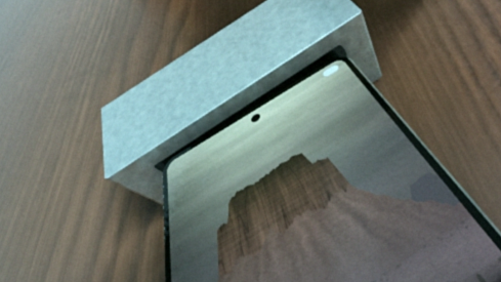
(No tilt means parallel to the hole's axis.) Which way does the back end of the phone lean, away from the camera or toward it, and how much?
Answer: Toward the camera, 7 degrees.
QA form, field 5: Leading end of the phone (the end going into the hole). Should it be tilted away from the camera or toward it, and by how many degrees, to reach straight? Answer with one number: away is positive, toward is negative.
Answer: -7°
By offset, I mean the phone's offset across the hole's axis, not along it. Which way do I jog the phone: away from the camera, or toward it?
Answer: away
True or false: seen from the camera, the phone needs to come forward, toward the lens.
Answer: False
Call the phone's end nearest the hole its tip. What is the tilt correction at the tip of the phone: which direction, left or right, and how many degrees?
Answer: Left, 4°
